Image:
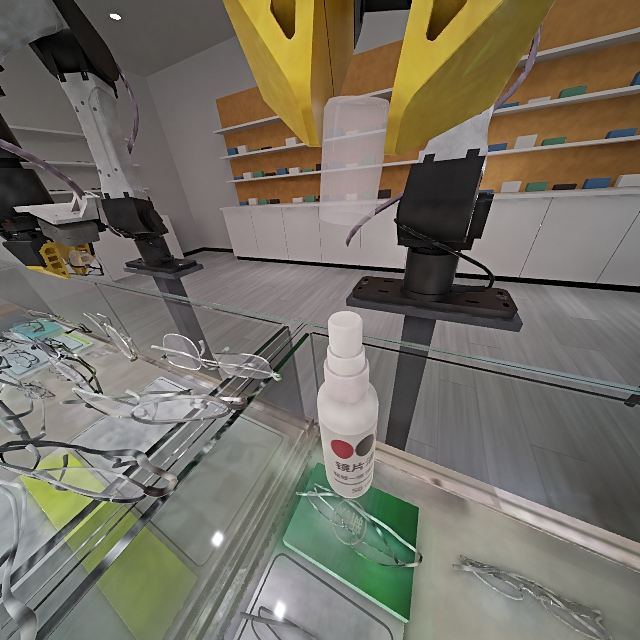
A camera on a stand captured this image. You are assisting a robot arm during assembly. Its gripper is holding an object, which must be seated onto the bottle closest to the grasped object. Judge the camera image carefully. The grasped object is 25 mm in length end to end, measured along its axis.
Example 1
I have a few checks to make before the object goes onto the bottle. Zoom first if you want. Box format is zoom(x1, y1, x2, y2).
zoom(170, 50, 480, 360)
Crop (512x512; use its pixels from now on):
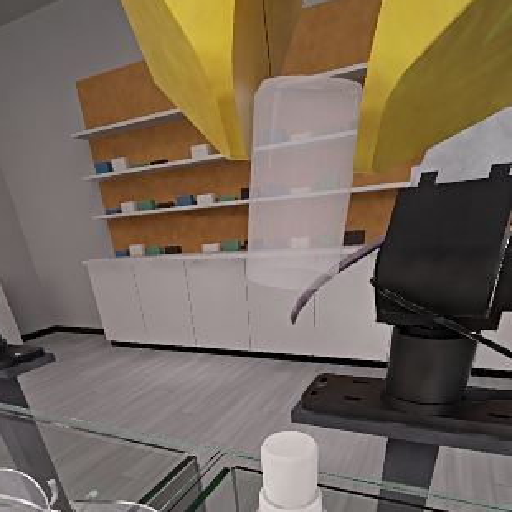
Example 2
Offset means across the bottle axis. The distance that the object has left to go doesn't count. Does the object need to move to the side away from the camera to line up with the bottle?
No
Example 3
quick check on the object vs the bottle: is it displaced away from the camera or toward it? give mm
away from the camera, 4 mm
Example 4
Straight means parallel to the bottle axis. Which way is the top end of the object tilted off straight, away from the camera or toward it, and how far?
Toward the camera, 6 degrees
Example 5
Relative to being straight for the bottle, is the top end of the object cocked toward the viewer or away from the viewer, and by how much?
Toward the viewer, 6°
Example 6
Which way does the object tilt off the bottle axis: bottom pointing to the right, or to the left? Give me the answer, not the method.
Left
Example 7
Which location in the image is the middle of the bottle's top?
(289, 443)
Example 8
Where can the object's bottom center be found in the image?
(290, 277)
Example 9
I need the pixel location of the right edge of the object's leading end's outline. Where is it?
(335, 280)
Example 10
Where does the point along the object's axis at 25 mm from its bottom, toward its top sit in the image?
(310, 86)
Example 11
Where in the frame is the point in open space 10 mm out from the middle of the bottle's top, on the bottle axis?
(288, 402)
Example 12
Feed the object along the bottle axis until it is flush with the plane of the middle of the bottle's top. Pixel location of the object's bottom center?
(291, 435)
